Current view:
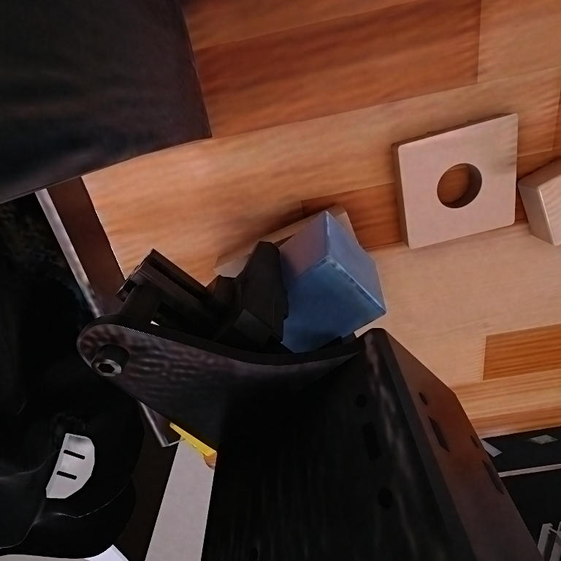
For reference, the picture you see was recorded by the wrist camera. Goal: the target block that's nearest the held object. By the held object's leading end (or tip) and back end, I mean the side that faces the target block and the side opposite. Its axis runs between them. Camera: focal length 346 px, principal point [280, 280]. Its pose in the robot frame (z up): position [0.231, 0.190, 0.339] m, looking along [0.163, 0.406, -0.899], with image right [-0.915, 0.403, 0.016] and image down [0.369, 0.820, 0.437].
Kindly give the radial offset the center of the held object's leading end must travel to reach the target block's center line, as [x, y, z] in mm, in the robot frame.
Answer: [-0.3, 0.6, 0.0]

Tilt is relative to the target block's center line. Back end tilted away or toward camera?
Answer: away

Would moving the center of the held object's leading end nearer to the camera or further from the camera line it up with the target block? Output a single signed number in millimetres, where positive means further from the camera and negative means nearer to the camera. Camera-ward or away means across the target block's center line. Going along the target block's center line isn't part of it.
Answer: 0

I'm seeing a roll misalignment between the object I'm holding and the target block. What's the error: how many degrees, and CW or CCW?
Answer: 21° CCW

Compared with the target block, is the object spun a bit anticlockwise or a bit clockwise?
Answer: anticlockwise

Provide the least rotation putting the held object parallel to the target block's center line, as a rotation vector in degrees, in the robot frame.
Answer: [8, -10, 0]

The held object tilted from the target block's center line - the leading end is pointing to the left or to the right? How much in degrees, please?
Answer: 7 deg right

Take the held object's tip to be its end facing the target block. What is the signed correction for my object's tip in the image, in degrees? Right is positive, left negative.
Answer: -7°
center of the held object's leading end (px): [291, 280]
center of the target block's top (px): [291, 270]
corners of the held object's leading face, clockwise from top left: [216, 297], [325, 208], [376, 261], [265, 334]
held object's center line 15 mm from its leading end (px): [288, 305]
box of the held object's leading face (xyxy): [216, 208, 376, 334]
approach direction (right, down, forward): [-0.02, -0.44, 0.90]
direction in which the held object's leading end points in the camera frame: [0.09, -0.61, 0.79]
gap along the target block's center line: 10 mm
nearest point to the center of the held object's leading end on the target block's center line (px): [292, 281]
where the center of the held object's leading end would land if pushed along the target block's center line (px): [290, 269]
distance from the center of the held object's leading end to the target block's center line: 1 mm
